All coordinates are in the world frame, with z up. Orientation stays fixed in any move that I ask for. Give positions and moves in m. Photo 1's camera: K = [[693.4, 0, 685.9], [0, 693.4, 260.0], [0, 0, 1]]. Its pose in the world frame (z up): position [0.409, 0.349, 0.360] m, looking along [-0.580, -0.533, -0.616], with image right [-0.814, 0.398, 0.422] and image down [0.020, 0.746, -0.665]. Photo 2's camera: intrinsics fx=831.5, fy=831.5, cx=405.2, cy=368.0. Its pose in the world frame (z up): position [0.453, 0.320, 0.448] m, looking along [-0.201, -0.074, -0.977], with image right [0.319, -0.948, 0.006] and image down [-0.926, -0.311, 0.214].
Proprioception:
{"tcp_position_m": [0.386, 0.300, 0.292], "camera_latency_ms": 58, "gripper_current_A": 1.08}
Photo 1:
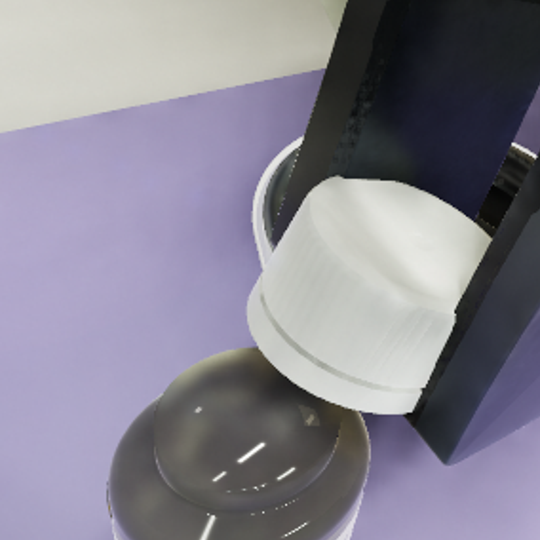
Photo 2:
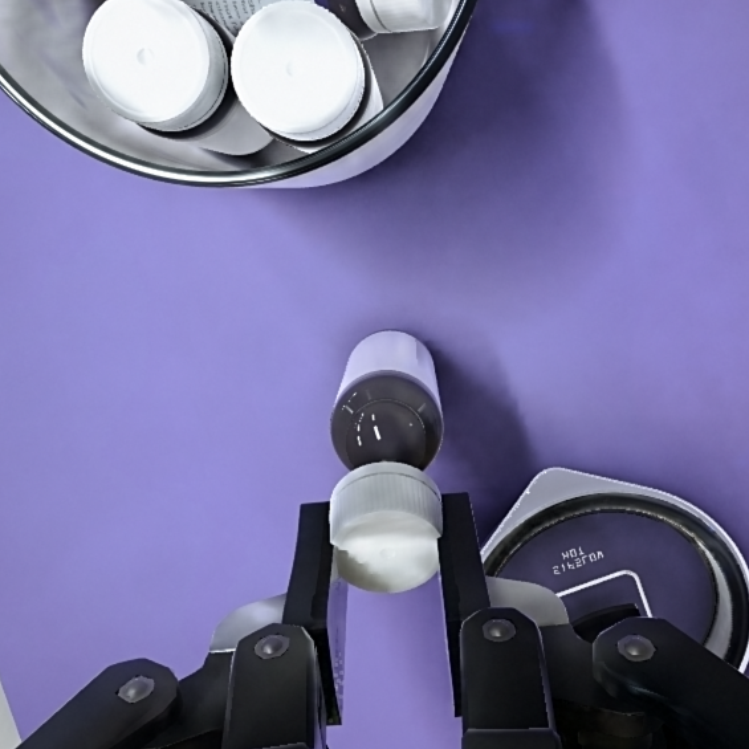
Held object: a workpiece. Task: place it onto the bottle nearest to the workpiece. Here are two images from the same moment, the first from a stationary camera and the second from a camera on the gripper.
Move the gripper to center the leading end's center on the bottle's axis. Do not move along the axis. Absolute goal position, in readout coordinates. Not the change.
[0.395, 0.303, 0.292]
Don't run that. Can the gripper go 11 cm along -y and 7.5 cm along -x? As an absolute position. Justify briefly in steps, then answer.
Now at [0.386, 0.300, 0.292]
Move by [-0.075, -0.110, 0.000]
x: 0.386 - 0.075 = 0.311
y: 0.300 - 0.110 = 0.190
z: 0.292 + 0.000 = 0.292
Final answer: [0.311, 0.190, 0.292]
